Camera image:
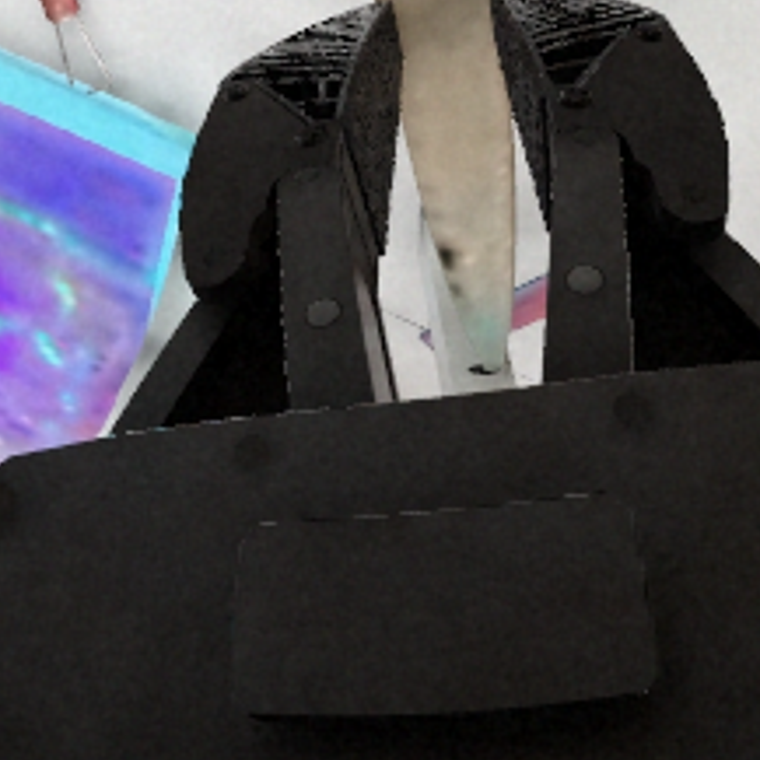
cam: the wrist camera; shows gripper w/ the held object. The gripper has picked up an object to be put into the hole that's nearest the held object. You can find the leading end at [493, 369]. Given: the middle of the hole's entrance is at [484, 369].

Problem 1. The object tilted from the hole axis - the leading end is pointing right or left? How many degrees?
10° right
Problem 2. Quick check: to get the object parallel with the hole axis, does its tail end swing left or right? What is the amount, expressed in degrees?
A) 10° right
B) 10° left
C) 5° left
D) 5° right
A
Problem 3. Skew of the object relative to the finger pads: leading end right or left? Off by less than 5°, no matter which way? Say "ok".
ok
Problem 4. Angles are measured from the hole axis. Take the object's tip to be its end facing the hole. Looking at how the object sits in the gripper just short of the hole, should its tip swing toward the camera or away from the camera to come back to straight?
Its tip should swing 2° toward the camera.
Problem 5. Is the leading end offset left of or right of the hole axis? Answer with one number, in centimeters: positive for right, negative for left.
+0.4
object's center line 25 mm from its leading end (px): [487, 325]
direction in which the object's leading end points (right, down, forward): [0.11, 0.64, 0.76]
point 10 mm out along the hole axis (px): [486, 353]
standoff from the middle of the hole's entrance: 0.2 cm
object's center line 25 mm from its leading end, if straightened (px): [501, 325]
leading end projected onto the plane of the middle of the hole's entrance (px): [493, 373]
